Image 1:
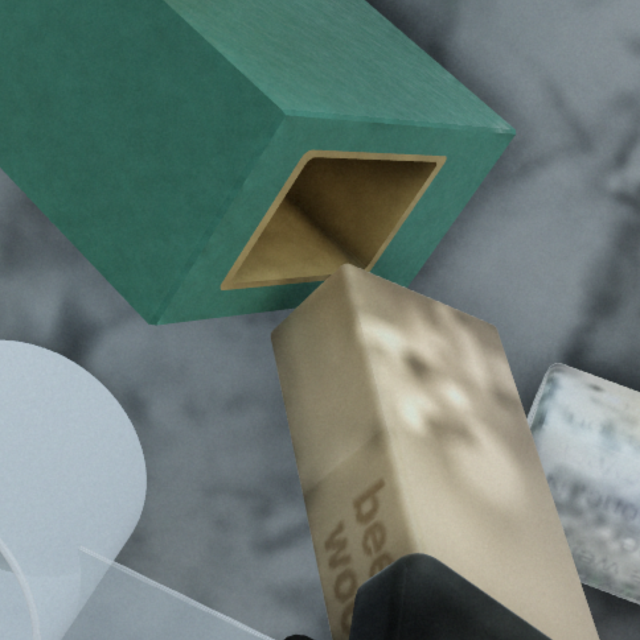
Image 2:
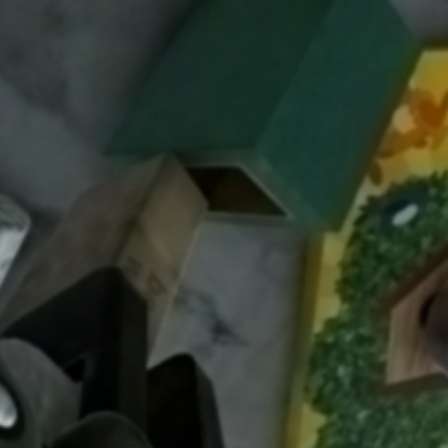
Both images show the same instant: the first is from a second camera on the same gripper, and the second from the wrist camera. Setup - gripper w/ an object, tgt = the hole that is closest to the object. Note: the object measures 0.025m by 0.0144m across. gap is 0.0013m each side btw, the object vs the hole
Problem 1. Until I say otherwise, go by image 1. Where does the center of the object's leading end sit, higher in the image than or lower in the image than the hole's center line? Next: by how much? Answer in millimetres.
Lower, 5.4 mm

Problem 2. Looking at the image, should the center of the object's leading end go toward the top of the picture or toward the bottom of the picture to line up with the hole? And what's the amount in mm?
Up, 5.4 mm

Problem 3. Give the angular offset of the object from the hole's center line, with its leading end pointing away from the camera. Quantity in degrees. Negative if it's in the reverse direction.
22

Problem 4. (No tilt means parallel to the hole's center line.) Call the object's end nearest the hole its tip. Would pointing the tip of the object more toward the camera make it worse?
No

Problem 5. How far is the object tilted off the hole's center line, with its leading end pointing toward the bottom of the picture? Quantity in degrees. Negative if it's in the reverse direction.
-24

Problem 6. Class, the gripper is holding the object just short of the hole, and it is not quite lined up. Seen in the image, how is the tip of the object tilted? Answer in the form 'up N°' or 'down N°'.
up 24°

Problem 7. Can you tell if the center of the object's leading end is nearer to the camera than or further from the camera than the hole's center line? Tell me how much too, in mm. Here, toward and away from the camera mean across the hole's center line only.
Further, 12.0 mm

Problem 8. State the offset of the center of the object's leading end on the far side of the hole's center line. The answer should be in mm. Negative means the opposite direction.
12.0

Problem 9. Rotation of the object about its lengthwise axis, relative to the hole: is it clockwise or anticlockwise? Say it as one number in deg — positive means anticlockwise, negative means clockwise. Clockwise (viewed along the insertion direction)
0

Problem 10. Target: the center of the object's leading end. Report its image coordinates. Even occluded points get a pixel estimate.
(384, 327)

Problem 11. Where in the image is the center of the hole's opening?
(339, 219)

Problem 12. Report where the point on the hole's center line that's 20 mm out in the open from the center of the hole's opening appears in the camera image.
(462, 335)

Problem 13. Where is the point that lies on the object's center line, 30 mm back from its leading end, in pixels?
(442, 543)

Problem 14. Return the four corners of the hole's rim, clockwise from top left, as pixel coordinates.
(310, 157), (439, 162), (364, 271), (229, 283)

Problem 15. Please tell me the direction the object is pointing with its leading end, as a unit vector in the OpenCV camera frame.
[-0.20, -0.78, 0.59]

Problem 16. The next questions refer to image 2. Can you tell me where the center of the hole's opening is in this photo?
(218, 191)

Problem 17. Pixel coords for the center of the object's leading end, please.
(143, 196)

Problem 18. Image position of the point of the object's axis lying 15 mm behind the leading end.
(119, 242)

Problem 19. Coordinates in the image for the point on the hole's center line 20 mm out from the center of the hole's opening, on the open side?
(173, 273)

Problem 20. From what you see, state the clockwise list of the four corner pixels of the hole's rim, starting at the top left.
(153, 167), (238, 166), (289, 217), (201, 211)

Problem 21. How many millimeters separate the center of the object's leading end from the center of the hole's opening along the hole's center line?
8.6 mm

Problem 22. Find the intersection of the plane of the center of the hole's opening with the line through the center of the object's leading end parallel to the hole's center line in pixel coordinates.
(162, 164)

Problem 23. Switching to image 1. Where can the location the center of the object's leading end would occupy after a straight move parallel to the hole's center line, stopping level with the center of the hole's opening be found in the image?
(337, 281)
